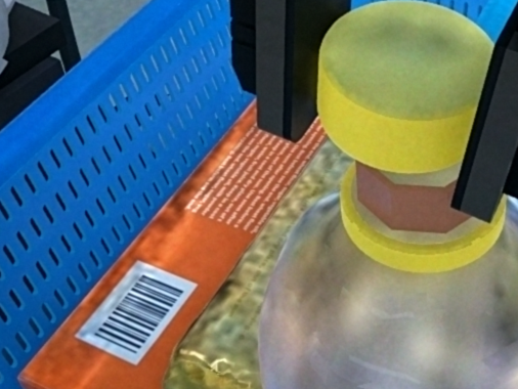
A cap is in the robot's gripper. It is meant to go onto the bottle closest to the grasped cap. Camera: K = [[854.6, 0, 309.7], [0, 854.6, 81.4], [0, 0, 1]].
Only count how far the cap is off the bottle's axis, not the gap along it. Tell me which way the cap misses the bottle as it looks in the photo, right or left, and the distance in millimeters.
Left, 3.6 millimeters
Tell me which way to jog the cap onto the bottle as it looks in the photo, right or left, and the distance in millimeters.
Right, 3.6 millimeters
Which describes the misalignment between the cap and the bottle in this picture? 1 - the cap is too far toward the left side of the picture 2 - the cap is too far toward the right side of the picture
1
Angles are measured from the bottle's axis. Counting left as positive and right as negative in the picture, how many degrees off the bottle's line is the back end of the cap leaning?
-6°
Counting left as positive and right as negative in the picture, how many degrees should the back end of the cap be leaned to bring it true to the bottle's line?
6°
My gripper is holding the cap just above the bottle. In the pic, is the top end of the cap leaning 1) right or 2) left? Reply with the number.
1
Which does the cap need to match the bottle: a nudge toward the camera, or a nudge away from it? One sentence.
It needs a nudge toward the camera.
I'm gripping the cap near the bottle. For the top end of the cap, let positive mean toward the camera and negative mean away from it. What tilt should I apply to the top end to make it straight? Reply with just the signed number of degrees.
-5
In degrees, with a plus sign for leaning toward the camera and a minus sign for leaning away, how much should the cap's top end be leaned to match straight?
-5°
